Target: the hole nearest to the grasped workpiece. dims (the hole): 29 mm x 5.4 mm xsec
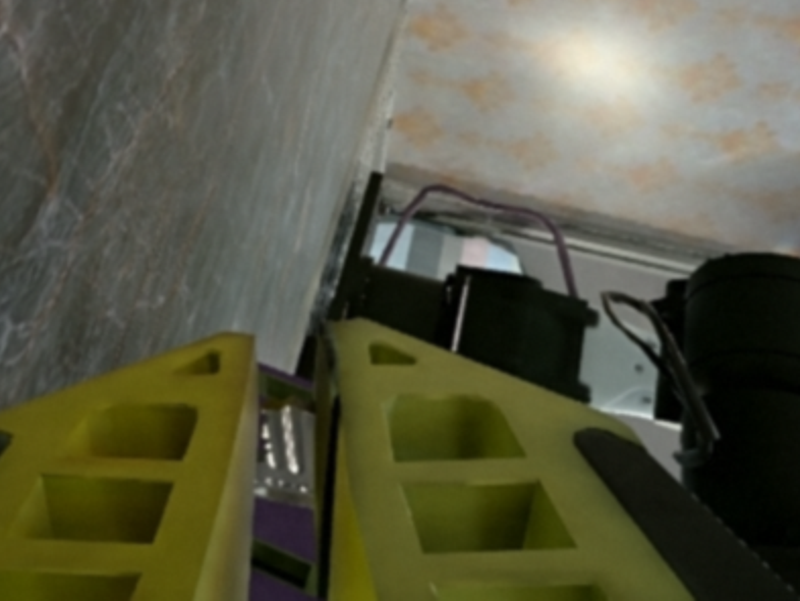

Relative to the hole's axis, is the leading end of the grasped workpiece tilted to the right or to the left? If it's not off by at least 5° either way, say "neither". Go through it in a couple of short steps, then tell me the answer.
Leading end at (298, 500)
50 mm back along its center line: (291, 404)
If it were straight, that would be at (295, 379)
The difference has a component of 4.0 px to the left
At about 7.98 px/mm, that's 4.0 / 7.98 = 0.5 mm
Its back end leans asin(0.5 / 50) = 1° that way, so its leading end points to the right
Answer: neither
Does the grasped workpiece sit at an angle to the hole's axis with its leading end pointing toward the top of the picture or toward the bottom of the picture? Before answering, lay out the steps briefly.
Leading end at (298, 500)
50 mm back along its center line: (291, 404)
If it were straight, that would be at (295, 379)
The difference has a component of 24.5 px toward the bottom of the picture
At about 7.87 px/mm, that's 24.5 / 7.87 = 3.1 mm
Its back end leans asin(3.1 / 50) = 4° that way, so its leading end points toward the top of the picture
Answer: Up
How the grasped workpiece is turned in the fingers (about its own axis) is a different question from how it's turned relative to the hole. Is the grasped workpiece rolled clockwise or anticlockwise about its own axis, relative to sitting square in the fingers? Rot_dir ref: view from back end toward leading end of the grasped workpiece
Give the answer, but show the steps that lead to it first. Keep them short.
Across its leading end, its midline runs from (243, 490) to (355, 511)
Square in the fingers, that would run from (242, 500) to (355, 500)
So it's rolled about 10° clockwise
Answer: Clockwise
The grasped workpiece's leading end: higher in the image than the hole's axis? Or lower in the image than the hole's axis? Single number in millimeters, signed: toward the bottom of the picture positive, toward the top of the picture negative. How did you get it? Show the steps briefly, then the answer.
Leading end at (298, 500), hole at (252, 552)
Gap along the axis ≈ 64.1 mm
Pushed straight in, it lands at (300, 582)
Its miss has a component of 30.7 px toward the bottom of the picture
Scale that way ≈ 4.76 px/mm
Offset = 30.7 / 4.76 = 6.4 mm
Answer: 6.4
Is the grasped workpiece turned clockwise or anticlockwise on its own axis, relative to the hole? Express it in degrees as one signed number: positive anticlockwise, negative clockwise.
12
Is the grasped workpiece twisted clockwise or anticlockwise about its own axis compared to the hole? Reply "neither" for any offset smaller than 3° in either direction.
Anticlockwise
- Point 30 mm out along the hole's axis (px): (245, 516)
